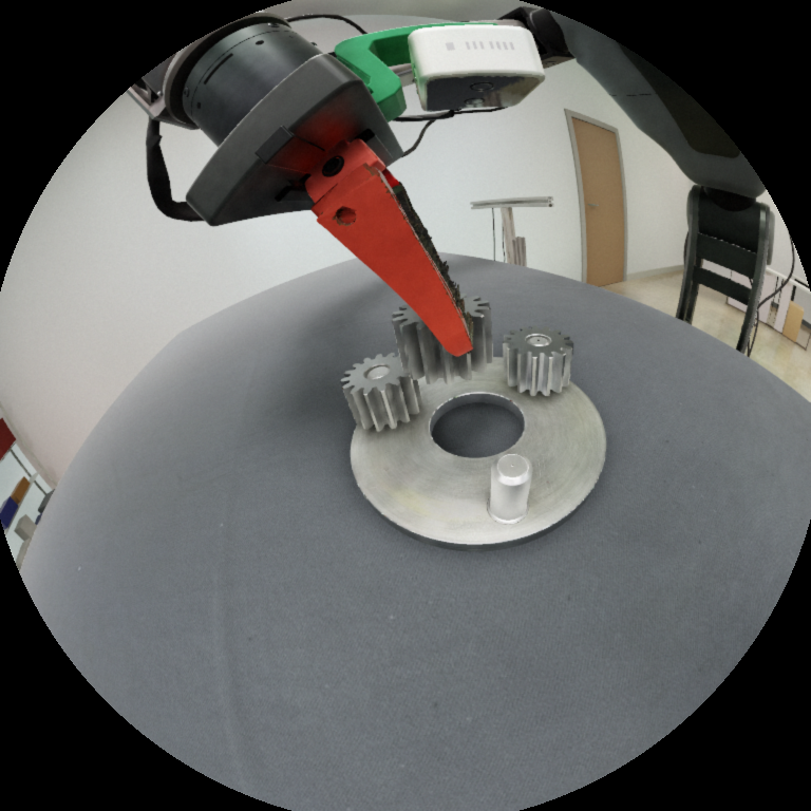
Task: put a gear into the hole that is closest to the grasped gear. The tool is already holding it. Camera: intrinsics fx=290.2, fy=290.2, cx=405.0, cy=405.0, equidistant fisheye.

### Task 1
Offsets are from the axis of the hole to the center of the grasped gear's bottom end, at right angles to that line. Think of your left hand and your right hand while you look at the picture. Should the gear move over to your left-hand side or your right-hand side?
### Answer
It should move over to the right-hand side.
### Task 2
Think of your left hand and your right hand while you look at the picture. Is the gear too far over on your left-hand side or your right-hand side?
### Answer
It's too far over on the left-hand side.
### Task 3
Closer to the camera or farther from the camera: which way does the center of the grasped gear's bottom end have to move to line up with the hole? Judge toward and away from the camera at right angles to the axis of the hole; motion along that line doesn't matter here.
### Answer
Closer
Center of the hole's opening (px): [476, 421]
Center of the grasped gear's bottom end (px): [447, 359]
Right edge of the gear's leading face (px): [492, 355]
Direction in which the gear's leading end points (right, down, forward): [0.19, 0.78, 0.60]
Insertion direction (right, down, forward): [0.20, 0.78, 0.59]
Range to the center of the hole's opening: 15.4 cm
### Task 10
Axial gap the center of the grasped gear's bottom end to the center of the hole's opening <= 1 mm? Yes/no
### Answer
No
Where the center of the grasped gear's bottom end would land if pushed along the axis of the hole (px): [455, 419]
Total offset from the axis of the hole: 11.7 mm
